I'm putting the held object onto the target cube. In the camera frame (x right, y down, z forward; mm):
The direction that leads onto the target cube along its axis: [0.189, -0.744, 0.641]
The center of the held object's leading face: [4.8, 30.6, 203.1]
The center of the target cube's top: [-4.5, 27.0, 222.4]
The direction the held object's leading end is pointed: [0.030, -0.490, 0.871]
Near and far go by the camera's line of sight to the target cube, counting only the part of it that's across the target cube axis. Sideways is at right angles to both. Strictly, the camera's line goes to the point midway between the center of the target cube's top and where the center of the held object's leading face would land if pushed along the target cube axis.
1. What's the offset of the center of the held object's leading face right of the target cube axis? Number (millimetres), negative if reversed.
10
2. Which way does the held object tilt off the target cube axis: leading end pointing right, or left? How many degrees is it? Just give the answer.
6 degrees left
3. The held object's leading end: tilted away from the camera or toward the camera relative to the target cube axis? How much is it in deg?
21 degrees away
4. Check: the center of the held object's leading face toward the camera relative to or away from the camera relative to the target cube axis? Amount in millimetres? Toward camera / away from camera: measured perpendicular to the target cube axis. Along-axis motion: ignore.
14 mm toward
